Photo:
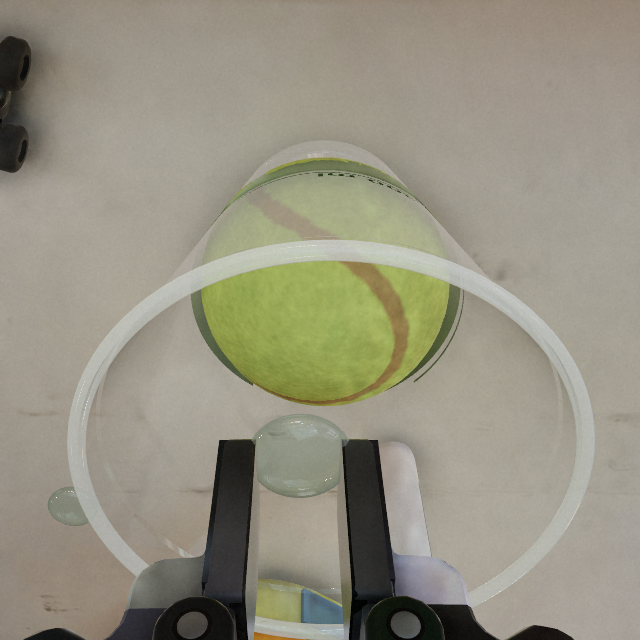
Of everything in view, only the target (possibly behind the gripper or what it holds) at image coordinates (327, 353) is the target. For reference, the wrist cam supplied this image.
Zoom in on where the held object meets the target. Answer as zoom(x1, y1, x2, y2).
zoom(170, 270, 420, 520)
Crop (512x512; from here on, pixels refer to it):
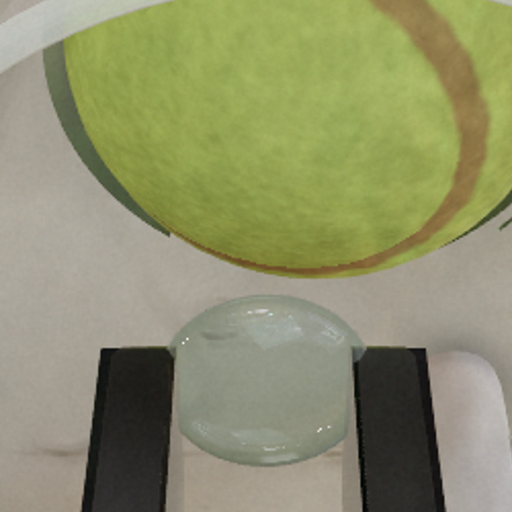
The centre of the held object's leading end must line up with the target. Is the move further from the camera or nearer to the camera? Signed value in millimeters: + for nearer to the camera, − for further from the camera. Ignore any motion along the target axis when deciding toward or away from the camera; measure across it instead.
+5
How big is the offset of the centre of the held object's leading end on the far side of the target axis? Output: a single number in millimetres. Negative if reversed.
+5
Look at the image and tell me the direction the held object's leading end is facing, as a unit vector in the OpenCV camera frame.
[-0.02, -0.56, 0.83]
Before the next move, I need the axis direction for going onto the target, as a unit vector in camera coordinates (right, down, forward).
[-0.01, -0.54, 0.84]
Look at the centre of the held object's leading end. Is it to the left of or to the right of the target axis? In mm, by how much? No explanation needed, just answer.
6 mm left
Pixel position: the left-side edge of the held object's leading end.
(165, 362)
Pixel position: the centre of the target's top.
(322, 170)
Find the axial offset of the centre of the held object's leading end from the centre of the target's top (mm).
25
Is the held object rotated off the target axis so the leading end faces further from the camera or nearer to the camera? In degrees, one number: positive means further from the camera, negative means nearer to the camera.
-1.5
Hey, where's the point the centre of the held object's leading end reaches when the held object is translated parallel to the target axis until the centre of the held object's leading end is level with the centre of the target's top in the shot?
(268, 208)
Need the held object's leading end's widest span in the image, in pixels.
202
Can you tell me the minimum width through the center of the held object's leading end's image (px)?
148
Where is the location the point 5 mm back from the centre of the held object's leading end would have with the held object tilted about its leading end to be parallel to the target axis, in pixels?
(265, 396)
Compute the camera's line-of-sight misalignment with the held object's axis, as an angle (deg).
43.5
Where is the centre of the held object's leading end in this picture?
(266, 360)
